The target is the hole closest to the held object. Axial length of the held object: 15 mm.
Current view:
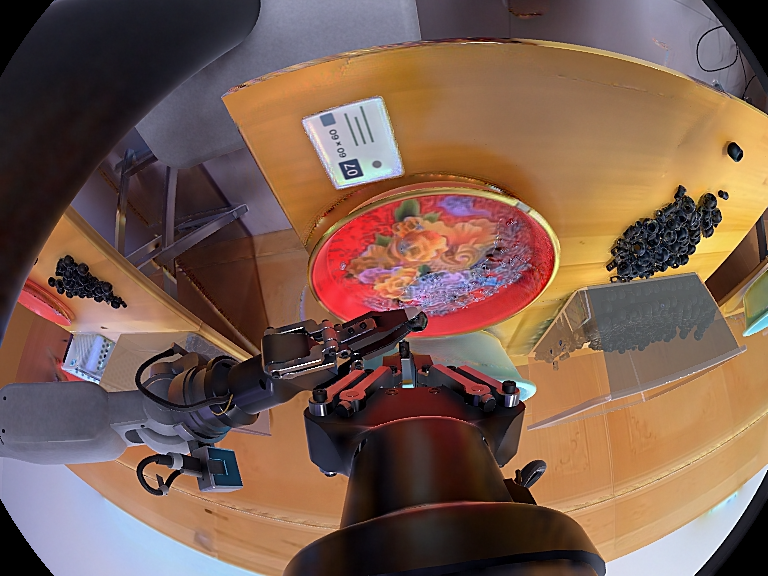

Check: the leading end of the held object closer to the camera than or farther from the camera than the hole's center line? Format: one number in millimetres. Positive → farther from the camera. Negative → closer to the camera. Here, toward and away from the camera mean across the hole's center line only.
3
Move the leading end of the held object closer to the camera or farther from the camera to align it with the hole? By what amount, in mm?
Closer, 3 mm
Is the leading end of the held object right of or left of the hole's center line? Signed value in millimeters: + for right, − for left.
-11
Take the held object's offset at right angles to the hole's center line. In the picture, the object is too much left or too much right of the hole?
Too much left
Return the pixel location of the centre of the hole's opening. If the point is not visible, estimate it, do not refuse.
[417, 329]
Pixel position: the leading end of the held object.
[403, 339]
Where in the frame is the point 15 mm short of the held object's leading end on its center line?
[404, 358]
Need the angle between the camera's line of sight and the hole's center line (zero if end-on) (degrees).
66°
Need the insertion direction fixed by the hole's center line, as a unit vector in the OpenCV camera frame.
[0.00, -0.85, 0.53]
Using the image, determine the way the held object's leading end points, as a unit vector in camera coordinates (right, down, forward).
[-0.03, -0.94, 0.33]
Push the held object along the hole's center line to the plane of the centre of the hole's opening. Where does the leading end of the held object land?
[403, 331]
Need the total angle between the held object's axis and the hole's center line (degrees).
13°
